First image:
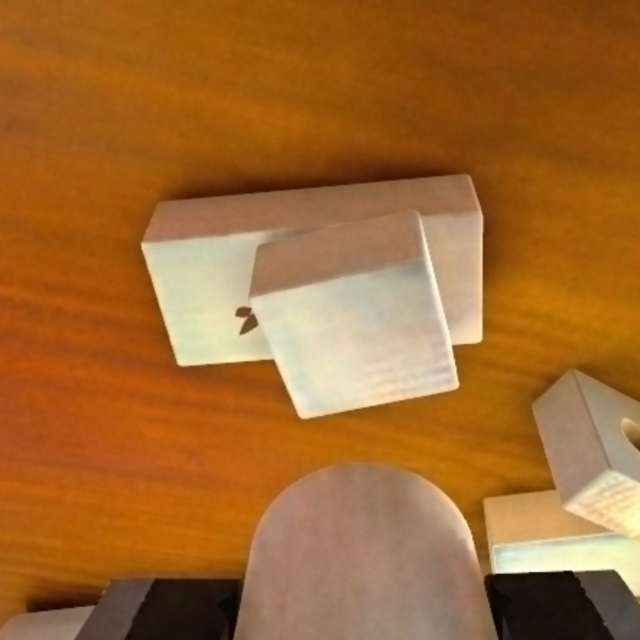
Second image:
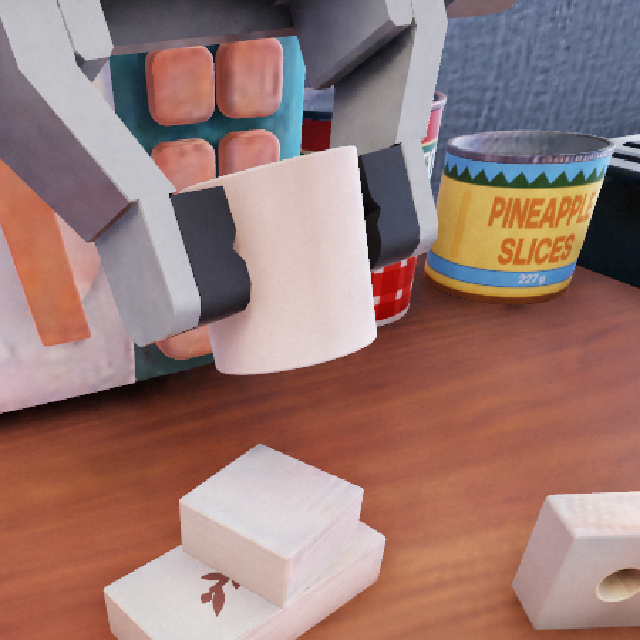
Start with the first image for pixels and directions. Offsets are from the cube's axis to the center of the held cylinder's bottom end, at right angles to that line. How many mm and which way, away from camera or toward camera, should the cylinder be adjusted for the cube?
4.7 mm toward the camera.
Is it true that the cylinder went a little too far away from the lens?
Yes
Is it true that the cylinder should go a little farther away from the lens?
No
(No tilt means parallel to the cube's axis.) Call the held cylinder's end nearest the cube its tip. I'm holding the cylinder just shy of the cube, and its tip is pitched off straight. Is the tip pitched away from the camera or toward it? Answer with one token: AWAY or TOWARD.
AWAY
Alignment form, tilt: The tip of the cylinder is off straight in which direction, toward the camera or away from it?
The tip is off straight by 19° away from the camera.
